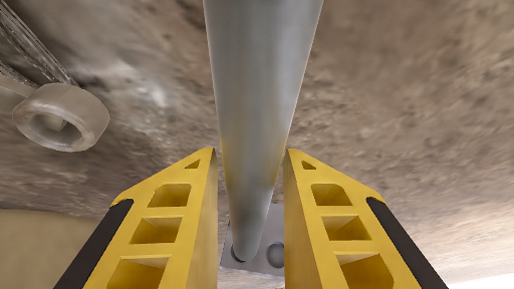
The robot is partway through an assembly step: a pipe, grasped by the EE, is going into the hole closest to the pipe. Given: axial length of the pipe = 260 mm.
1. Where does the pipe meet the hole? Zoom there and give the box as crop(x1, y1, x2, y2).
crop(190, 179, 300, 289)
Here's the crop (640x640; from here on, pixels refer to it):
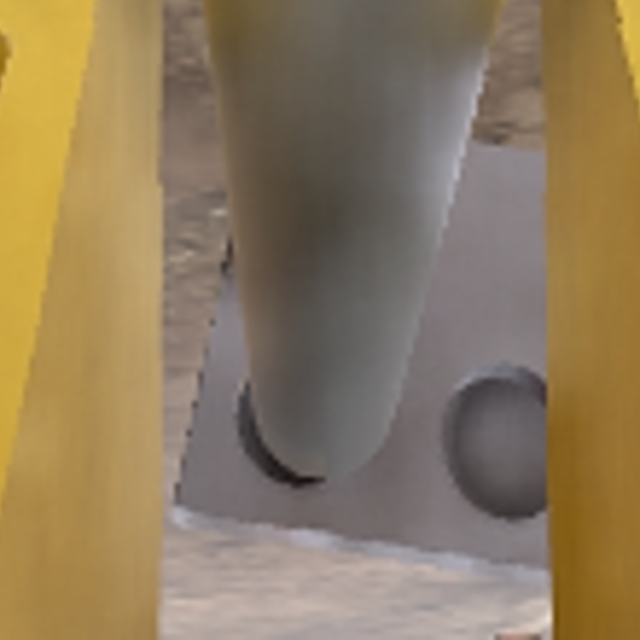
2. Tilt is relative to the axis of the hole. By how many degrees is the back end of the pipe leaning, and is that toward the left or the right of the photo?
3°, toward the left.
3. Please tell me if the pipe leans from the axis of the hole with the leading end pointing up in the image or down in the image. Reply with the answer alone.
up
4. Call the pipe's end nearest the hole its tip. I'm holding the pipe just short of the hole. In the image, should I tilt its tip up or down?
Down
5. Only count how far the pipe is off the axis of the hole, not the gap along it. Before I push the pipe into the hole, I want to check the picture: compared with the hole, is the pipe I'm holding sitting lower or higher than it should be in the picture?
lower
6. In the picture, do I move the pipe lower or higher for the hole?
Move it higher in the picture.
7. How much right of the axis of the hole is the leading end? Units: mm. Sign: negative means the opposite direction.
2.6
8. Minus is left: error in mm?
2.6 mm
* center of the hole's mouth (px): [302, 405]
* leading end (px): [325, 392]
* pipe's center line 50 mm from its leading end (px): [330, 309]
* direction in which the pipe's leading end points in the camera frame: [-0.06, 0.62, 0.78]
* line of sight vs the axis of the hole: 14 degrees
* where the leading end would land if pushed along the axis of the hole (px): [314, 435]
